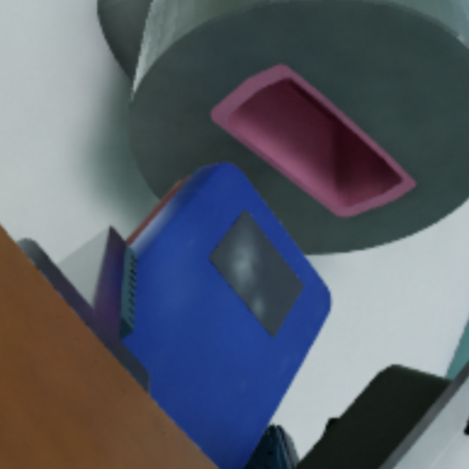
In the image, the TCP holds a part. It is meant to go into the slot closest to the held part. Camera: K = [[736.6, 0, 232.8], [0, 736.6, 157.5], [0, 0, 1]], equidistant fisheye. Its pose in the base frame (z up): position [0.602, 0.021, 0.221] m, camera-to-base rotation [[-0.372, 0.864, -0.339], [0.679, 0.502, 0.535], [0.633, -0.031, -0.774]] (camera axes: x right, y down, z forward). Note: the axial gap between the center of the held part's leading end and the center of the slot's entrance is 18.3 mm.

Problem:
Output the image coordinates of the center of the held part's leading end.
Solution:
(260, 235)

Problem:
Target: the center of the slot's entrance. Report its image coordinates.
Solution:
(318, 150)

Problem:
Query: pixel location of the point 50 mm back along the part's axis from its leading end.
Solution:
(173, 360)

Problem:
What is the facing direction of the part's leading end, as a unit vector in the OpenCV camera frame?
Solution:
[0.45, -0.55, 0.71]

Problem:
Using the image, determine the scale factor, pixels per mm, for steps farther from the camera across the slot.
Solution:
2.3

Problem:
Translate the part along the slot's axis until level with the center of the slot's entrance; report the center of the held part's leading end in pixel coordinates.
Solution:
(261, 186)

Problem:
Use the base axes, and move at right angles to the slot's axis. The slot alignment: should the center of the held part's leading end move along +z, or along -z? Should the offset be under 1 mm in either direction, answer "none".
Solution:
+z

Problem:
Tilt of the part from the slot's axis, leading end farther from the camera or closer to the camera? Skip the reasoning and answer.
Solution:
farther

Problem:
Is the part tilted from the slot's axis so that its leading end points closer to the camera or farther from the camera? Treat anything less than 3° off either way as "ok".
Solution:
farther

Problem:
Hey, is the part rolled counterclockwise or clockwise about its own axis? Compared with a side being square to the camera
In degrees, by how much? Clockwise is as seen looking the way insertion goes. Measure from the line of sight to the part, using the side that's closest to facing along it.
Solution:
clockwise, 26°

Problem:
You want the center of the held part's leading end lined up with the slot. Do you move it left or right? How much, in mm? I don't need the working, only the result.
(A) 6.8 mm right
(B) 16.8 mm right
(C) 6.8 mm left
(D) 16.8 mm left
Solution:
B

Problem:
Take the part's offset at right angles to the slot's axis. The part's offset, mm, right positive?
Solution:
-16.8 mm

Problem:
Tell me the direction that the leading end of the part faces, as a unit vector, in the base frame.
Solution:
[-0.88, 0.41, -0.24]

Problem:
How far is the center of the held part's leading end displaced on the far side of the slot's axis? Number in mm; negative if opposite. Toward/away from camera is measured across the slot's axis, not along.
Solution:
15.7

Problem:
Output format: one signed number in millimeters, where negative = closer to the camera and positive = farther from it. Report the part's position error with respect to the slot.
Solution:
15.7

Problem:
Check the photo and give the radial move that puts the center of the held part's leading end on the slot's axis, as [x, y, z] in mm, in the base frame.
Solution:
[-10.6, -1.6, 20.4]

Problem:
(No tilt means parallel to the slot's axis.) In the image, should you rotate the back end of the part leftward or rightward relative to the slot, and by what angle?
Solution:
Rightward, 24°

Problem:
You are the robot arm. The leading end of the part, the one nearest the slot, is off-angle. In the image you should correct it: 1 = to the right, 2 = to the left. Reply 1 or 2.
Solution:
2
